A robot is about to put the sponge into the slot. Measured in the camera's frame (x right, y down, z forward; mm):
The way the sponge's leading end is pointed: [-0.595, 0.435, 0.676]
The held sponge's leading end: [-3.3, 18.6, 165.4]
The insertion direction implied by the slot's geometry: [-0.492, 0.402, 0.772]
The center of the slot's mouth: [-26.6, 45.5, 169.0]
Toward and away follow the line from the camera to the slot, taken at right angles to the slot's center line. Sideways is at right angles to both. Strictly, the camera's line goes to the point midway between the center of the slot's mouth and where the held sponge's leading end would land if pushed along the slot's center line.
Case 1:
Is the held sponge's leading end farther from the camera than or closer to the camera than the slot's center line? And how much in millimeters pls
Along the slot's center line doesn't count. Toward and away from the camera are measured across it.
23.2 mm farther

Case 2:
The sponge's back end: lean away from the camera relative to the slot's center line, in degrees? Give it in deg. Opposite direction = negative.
8

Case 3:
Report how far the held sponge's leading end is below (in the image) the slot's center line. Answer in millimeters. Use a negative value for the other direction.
-10.5
